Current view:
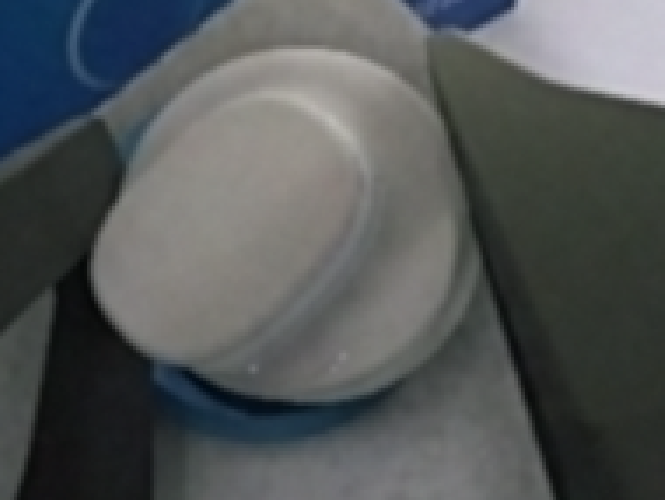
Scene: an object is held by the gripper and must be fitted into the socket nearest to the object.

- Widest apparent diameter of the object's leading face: 322 px
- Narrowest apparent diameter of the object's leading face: 308 px
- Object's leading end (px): (317, 240)
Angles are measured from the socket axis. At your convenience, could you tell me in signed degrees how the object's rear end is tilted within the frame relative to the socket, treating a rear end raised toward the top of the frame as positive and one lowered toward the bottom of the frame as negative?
-2°
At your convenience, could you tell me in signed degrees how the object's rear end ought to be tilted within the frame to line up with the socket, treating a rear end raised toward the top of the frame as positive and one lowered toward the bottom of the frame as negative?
+2°
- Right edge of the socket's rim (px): (429, 243)
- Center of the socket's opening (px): (258, 249)
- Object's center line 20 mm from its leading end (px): (266, 201)
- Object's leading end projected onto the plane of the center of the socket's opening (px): (319, 243)
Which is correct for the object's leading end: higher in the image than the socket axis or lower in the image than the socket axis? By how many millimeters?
Higher, 0.6 mm
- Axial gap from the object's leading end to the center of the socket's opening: 1.2 mm
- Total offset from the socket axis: 6.6 mm
